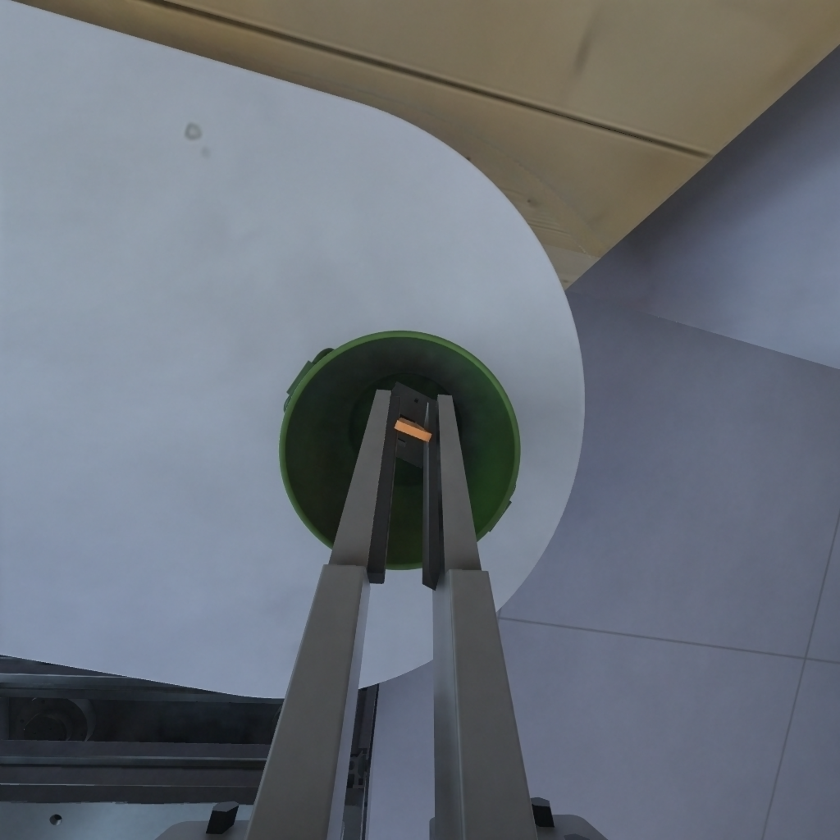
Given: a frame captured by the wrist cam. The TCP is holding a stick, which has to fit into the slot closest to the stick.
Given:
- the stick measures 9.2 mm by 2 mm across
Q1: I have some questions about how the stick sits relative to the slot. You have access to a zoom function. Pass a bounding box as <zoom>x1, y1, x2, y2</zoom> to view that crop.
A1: <zoom>370, 380, 470, 480</zoom>
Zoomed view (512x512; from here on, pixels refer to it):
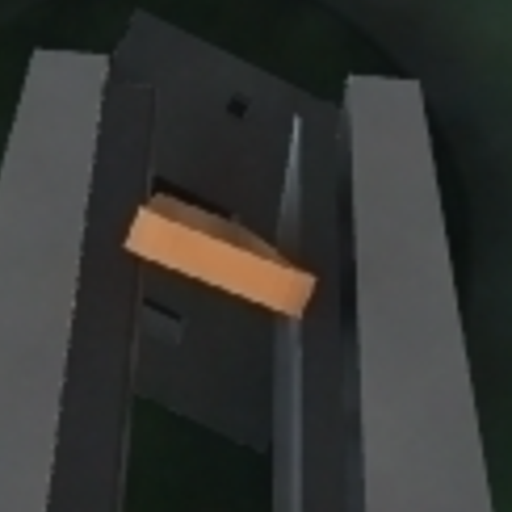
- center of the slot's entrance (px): (189, 209)
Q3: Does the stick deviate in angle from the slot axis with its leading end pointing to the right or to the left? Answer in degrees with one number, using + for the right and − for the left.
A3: -1
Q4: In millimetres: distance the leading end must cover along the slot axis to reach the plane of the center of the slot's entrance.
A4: Unclear from nearly end-on: about 0 to 10 mm. A side view would settle it.
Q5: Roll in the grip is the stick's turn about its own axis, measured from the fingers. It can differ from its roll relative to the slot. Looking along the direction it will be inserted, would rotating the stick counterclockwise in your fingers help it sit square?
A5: Yes
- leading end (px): (197, 218)
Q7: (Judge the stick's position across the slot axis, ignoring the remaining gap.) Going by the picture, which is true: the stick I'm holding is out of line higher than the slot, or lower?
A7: lower
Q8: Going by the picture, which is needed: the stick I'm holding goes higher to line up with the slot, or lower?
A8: higher
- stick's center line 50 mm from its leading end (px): (209, 241)
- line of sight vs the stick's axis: 2°
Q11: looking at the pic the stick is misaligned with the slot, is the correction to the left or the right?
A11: to the left
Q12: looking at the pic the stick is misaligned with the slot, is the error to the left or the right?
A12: to the right
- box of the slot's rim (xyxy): [136, 172, 241, 245]
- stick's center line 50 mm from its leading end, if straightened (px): (194, 262)
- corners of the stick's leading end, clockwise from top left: (159, 192), (241, 225), (234, 244), (152, 210)
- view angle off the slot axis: 3°
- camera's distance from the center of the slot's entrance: 13.9 cm
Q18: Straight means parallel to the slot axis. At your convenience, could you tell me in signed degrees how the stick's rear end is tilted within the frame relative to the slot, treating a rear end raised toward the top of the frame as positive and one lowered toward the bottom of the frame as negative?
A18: +2°
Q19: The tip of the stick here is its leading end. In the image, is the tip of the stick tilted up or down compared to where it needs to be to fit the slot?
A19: down
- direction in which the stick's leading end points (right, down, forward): [-0.06, -0.02, 1.00]
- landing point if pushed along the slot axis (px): (197, 217)
